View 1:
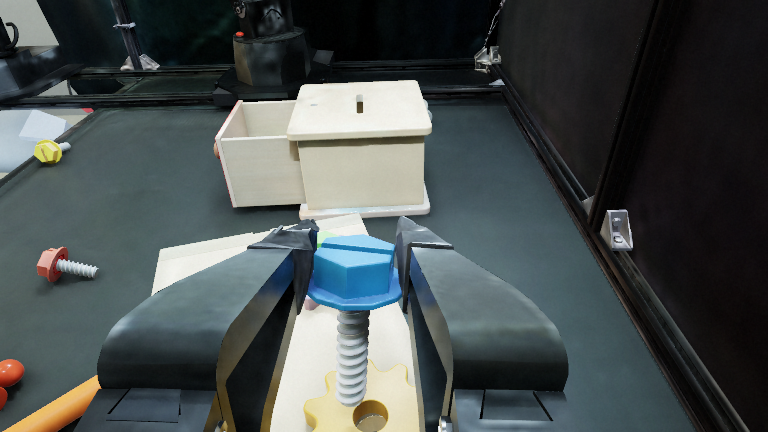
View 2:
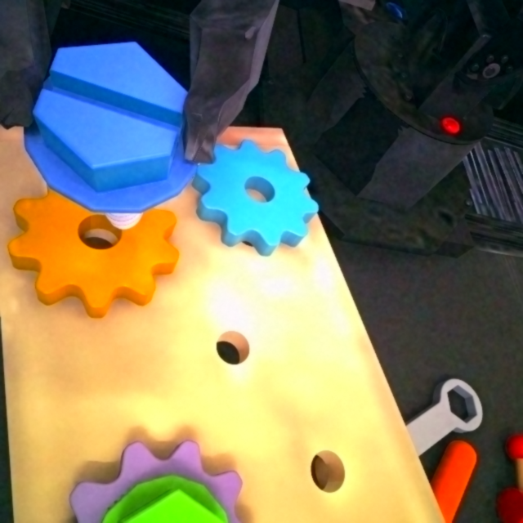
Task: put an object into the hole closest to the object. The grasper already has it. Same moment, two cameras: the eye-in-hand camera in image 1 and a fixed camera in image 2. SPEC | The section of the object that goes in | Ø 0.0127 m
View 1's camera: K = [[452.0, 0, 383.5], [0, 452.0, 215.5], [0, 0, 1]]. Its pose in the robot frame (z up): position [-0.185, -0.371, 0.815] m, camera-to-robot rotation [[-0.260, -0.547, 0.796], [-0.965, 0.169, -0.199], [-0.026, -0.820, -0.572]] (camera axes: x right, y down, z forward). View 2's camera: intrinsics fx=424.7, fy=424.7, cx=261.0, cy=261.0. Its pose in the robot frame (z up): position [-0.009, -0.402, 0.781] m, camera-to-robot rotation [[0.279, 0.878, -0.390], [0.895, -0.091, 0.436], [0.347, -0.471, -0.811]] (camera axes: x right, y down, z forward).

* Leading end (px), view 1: (350, 396)
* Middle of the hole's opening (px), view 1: (370, 416)
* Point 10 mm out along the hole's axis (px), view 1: (369, 400)
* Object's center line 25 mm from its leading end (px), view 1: (352, 338)
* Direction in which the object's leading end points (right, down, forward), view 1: [-0.05, 0.94, 0.33]
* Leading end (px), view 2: (124, 213)
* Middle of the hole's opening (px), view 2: (100, 231)
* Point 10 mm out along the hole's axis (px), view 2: (101, 214)
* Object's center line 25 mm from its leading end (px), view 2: (121, 180)
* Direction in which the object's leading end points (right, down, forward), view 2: [-0.27, 0.22, 0.94]
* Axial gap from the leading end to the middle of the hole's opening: 12.7 mm
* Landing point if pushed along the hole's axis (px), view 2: (121, 234)
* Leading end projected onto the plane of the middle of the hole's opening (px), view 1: (352, 416)
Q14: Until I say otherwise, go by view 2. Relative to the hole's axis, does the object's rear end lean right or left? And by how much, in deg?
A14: 5 deg left
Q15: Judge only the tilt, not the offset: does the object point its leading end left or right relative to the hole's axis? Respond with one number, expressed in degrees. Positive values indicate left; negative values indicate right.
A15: -5
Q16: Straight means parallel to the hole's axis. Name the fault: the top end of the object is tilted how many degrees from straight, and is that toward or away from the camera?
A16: 16 degrees toward the camera
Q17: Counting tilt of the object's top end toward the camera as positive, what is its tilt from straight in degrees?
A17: 16°
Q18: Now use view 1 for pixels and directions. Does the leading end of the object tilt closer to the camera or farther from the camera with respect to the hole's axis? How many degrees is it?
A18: 15 deg closer
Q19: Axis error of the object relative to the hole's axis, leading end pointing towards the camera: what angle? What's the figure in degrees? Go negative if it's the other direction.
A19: 15
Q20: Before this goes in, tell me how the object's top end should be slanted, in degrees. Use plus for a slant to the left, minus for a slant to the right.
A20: +6°
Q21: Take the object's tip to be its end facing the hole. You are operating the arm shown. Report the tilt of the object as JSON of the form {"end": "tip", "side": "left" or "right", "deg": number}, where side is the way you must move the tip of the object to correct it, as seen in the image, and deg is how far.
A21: {"end": "tip", "side": "right", "deg": 6}
